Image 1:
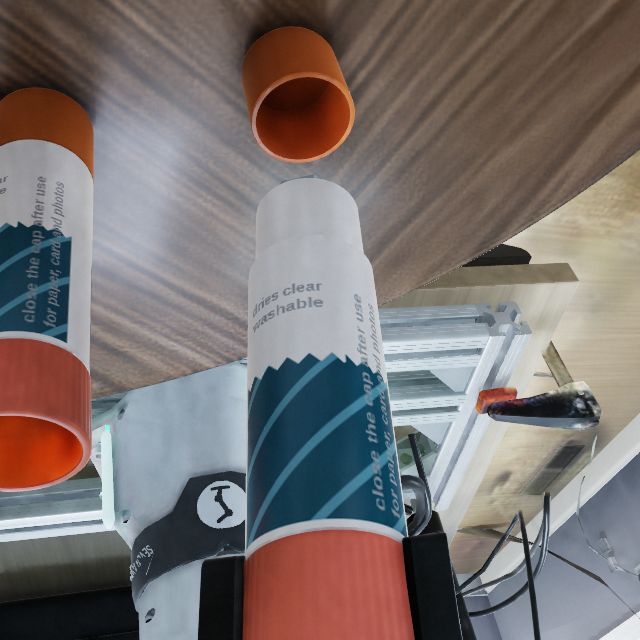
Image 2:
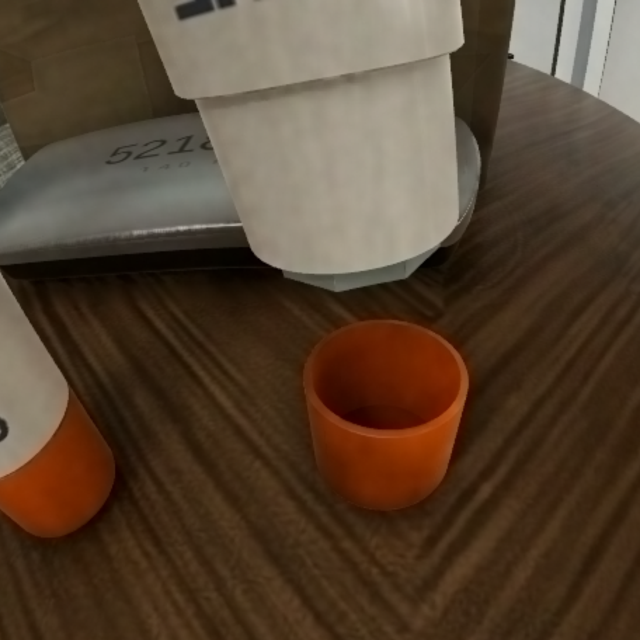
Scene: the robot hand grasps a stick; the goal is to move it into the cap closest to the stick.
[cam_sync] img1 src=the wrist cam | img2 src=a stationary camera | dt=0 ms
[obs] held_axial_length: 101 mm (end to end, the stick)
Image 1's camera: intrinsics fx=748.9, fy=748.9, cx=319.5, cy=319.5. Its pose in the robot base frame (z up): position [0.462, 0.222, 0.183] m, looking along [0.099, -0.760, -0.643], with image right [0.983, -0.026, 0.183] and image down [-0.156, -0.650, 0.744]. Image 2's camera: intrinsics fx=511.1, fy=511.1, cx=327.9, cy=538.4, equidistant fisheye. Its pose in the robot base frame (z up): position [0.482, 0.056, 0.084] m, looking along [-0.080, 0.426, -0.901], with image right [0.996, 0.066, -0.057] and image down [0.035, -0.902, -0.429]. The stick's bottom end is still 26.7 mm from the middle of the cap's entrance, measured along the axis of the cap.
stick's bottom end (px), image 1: (306, 206)
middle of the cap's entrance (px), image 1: (303, 120)
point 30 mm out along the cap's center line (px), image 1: (326, 196)
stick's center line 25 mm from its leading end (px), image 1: (311, 286)
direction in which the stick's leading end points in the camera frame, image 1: [-0.05, -0.76, 0.64]
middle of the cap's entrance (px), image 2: (386, 371)
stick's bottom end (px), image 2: (357, 243)
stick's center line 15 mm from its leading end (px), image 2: (332, 125)
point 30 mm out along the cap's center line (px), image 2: (392, 201)
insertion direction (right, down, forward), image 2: [0.06, 0.43, 0.90]
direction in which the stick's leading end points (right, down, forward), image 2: [0.19, 0.42, 0.89]
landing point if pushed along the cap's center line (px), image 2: (359, 393)
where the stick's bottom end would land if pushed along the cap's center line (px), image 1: (288, 138)
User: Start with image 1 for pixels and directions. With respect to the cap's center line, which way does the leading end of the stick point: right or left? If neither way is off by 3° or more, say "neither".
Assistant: right
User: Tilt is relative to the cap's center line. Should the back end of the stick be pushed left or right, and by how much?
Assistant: Right, 7.6°
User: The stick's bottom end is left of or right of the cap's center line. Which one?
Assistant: left
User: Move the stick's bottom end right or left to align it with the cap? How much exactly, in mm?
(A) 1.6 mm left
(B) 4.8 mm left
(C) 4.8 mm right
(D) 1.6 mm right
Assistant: C
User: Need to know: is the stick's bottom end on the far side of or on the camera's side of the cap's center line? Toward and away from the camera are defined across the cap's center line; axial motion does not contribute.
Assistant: far side
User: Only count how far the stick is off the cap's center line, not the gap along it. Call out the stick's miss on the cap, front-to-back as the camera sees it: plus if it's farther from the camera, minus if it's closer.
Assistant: +4.1 mm
